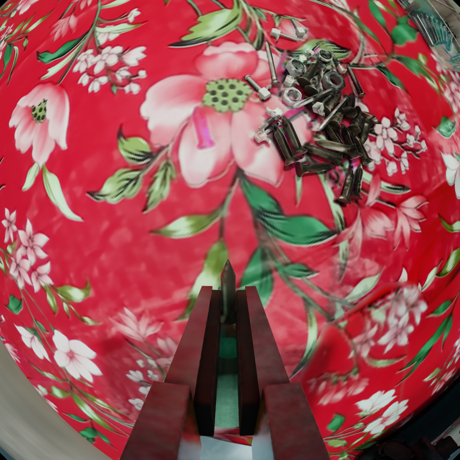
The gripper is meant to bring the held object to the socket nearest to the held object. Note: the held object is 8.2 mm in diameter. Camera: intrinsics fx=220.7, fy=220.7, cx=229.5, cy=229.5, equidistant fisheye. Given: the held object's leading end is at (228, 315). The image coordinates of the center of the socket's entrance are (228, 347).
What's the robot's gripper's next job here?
Tilt the held object's tail end 20° further from the camera, pivoting on its leading end. Shift the held object 9.3 mm nearer to the camera. Then guide it straight in.
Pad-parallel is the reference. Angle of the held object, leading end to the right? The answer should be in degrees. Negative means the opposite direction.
+1
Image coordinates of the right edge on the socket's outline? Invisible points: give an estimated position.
(246, 347)
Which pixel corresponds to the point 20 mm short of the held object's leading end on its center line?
(228, 271)
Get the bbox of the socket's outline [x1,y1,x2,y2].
[210, 337, 246, 358]
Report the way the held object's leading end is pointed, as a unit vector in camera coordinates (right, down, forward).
[0.00, 0.89, 0.46]
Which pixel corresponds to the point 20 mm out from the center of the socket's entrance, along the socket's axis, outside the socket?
(229, 292)
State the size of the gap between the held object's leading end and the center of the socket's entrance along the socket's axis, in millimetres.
6.9 mm
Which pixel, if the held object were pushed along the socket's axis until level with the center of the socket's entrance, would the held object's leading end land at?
(228, 331)
